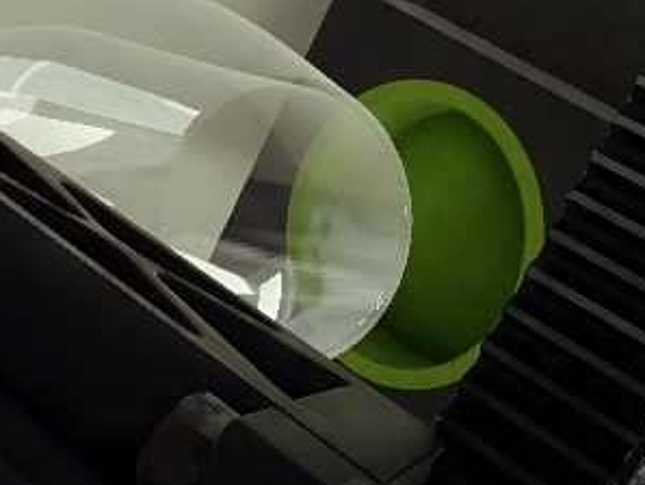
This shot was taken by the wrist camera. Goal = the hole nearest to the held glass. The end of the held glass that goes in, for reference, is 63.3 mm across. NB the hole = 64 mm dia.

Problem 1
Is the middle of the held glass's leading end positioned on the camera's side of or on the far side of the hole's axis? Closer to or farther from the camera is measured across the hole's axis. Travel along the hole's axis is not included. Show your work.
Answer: Leading end at (275, 219), hole at (401, 230)
Gap along the axis ≈ 52.3 mm
Pushed straight in, it lands at (426, 234)
Its miss has a component of 24.9 px towards the camera
Scale that way ≈ 3.58 px/mm
Offset = 24.9 / 3.58 = 7.0 mm
So: camera's side

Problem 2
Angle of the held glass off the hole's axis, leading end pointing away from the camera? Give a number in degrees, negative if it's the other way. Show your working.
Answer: Leading end at (275, 219)
50 mm back along its center line: (118, 202)
If it were straight, that would be at (69, 199)
The difference has a component of 42.3 px towards the camera
At about 3.81 px/mm, that's 42.3 / 3.81 = 11.1 mm
Its back end leans asin(11.1 / 50) = 13° that way, so its leading end points away from the camera
So: 13

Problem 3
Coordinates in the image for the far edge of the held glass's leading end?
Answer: (157, 207)

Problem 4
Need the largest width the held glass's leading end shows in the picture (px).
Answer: 294 px

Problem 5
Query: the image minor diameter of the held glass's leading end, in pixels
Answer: 256 px

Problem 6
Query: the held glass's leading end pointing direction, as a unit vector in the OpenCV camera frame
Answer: [0.55, 0.15, 0.82]

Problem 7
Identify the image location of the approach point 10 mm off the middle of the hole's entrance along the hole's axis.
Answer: (376, 228)
